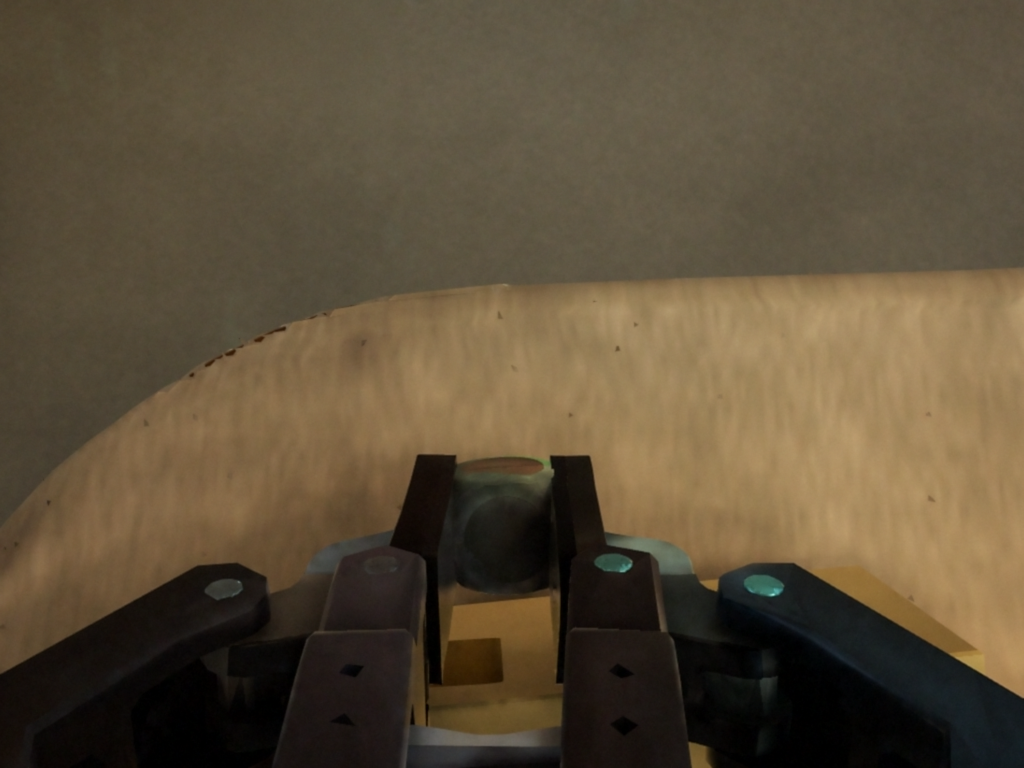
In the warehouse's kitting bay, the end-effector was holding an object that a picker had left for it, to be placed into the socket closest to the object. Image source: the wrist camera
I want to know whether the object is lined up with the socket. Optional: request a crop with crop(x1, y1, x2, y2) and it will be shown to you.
crop(320, 318, 770, 768)
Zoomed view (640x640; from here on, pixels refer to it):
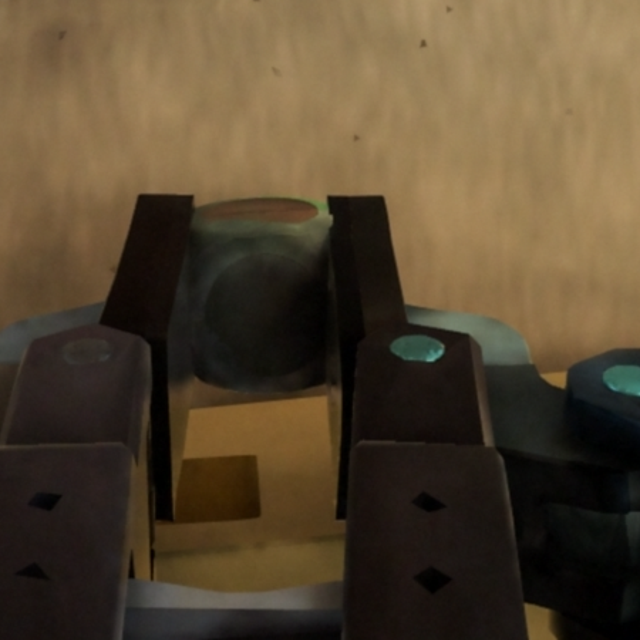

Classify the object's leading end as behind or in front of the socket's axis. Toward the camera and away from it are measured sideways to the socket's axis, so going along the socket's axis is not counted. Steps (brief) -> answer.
Leading end at [270, 368], socket at [167, 490]
Gap along the axis ≈ 14.3 mm
Pushed straight in, it lands at [281, 486]
Its miss has a component of 8.7 px toward the viewer
Scale that way ≈ 2.79 px/mm
Offset = 8.7 / 2.79 = 3.1 mm
Final answer: In front

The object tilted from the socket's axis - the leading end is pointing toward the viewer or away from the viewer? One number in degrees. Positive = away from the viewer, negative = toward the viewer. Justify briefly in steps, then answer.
Leading end at [270, 368]
10 mm back along its center line: [262, 286]
If it were straight, that would be at [262, 284]
The difference has a component of 1.7 px toward the viewer
At about 1.8 px/mm, that's 1.7 / 1.8 = 0.9 mm
Its rear end leans asin(0.9 / 10) = 5° that way, so its leading end points away from the viewer
Final answer: 5

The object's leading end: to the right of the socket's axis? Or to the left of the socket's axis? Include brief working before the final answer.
Leading end at [270, 368], socket at [167, 490]
Gap along the axis ≈ 14.3 mm
Pushed straight in, it lands at [281, 486]
Its miss has a component of 114.1 px to the right
Scale that way ≈ 8.41 px/mm
Offset = 114.1 / 8.41 = 13.6 mm
Final answer: Right

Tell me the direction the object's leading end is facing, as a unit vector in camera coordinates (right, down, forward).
[0.09, 0.98, 0.18]

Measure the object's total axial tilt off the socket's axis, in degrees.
5°
